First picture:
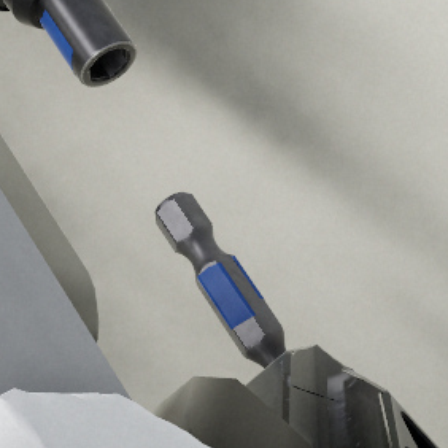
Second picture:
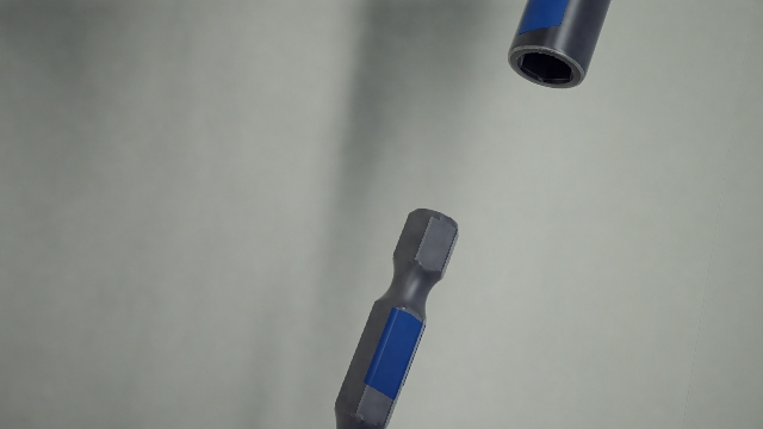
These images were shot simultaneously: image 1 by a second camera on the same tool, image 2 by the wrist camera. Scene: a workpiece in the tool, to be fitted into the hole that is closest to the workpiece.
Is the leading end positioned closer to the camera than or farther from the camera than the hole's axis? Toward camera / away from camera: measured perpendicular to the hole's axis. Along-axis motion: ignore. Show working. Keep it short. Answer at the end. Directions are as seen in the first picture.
The first picture: leading end at (170, 203), hole at (109, 65)
The second picture: leading end at (437, 216), hole at (545, 68)
Let g be the gap along the axis, d the offset away from the first picture's camera, and s the offset to the right in the first picture
s ≈ -4.1 mm
In the first picture it looks 22.2 mm out along the axis: 0.87 g + 0.5 d + 0.01 s = 22.2
In the second picture it looks -6.4 mm across the axis (right is positive): -0.64 d + 0.77 s = -6.4
Solving: g = 22.7 mm, d = 5.1 mm
So: Farther
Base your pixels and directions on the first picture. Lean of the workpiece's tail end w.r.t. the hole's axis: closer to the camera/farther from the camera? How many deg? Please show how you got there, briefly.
If it were straight, the workpiece would be seen about 67° from end-on
It's seen about 68° from end-on
Its tail end leans 68 - 67 = 1° farther from the camera, so its leading end points closer to the camera
So: Farther, 1°
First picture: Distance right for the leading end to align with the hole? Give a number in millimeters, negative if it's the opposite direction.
4.1
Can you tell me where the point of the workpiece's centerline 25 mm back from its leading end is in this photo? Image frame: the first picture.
(261, 339)
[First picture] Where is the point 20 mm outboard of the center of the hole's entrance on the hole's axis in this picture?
(175, 162)
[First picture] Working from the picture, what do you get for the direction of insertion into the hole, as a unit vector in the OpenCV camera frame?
[-0.53, -0.72, 0.45]
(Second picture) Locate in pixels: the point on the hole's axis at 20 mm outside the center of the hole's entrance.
(495, 210)
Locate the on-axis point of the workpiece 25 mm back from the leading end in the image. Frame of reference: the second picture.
(363, 411)
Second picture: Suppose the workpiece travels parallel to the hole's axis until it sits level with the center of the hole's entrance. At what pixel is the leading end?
(495, 58)
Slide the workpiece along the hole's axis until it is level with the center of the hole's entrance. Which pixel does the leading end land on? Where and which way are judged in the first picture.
(96, 93)
